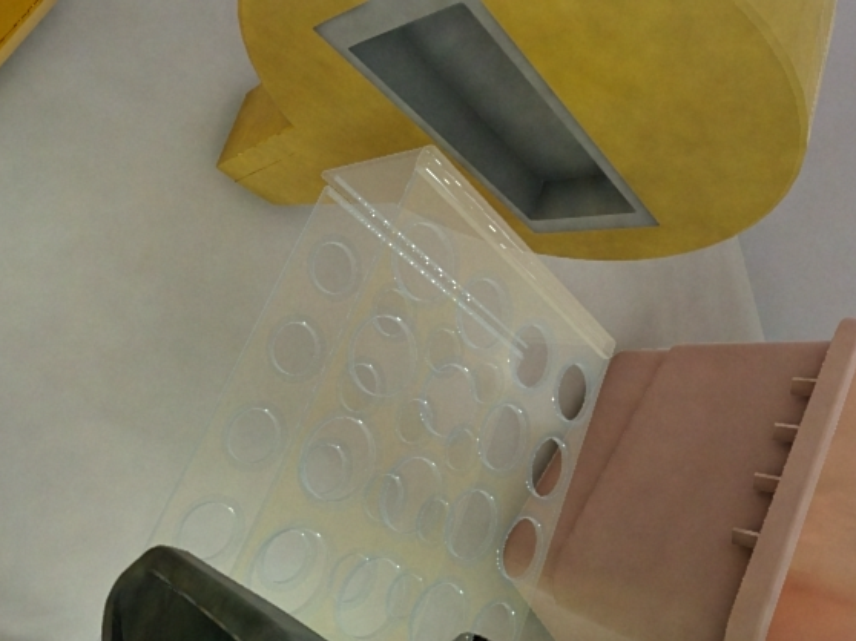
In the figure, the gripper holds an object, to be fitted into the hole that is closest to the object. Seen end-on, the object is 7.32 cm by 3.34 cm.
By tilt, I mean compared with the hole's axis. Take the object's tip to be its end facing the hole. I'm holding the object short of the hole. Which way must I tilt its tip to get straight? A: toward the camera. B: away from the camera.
A

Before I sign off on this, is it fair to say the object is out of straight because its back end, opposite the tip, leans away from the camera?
No

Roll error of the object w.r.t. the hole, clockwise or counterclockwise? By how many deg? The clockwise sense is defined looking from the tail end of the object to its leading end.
1 degree counterclockwise

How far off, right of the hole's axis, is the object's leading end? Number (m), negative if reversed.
0.0040
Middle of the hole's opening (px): x=505, y=137
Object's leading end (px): x=482, y=262
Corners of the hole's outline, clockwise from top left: x=345, y=47, x=462, y=1, x=637, y=212, x=531, y=221
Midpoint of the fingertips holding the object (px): x=367, y=597
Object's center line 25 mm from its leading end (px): x=443, y=360
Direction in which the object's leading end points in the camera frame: [0.35, -0.89, 0.28]

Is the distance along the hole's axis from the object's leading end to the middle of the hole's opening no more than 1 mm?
No
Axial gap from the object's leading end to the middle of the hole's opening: 0.0316 m
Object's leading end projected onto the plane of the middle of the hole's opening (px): x=521, y=142
